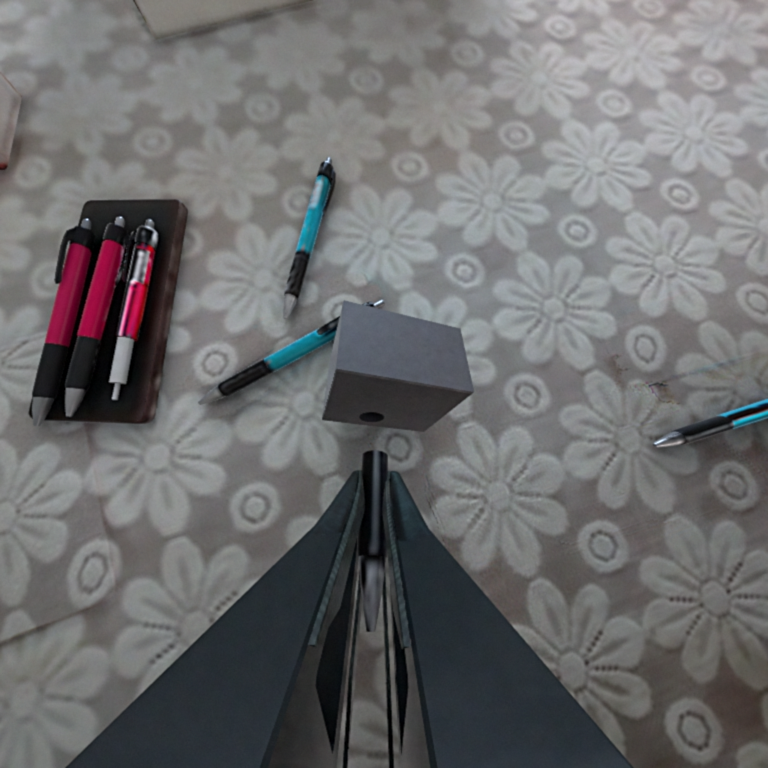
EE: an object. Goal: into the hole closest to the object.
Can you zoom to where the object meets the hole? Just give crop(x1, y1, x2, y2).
crop(280, 390, 480, 590)
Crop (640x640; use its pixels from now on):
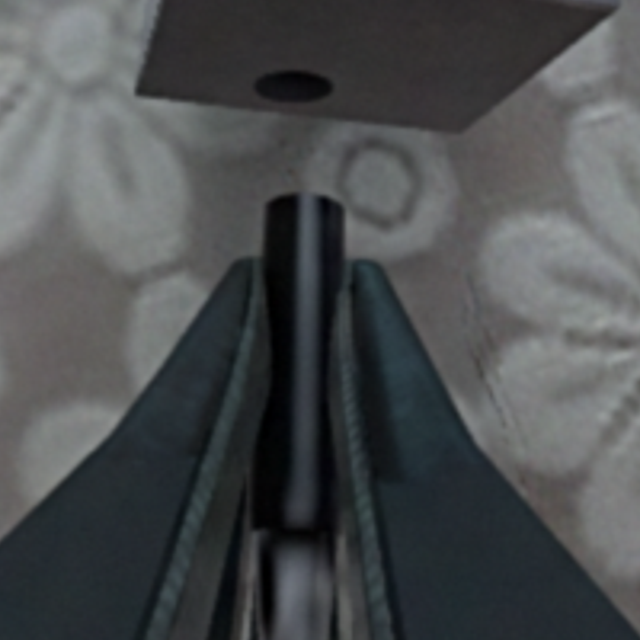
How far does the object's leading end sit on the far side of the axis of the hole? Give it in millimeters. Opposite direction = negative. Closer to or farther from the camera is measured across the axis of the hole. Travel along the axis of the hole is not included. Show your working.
Leading end at [303, 211], hole at [293, 87]
Gap along the axis ≈ 18.7 mm
Pushed straight in, it lands at [305, 71]
Its miss has a component of 16.8 px towards the camera
Scale that way ≈ 3.03 px/mm
Offset = 16.8 / 3.03 = 5.5 mm
Answer: -5.5
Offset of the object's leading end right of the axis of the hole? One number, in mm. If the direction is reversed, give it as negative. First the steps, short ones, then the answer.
Leading end at [303, 211], hole at [293, 87]
Gap along the axis ≈ 18.7 mm
Pushed straight in, it lands at [305, 71]
Its miss has a component of 11.8 px right
Scale that way ≈ 7.31 px/mm
Offset = 11.8 / 7.31 = 1.6 mm
Answer: +1.6
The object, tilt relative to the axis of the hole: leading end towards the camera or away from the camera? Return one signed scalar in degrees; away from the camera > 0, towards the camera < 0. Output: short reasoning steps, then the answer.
If it were straight, the object would be seen about 75° from end-on
It's seen about 66° from end-on
Its rear end leans 75 - 66 = 9° towards the camera, so its leading end points away from the camera
Answer: +9
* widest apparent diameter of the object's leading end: 83 px
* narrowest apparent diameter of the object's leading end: 36 px
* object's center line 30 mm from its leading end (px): [296, 499]
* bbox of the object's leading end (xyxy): [262, 192, 345, 228]
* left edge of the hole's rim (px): [252, 87]
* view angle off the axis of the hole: 66°
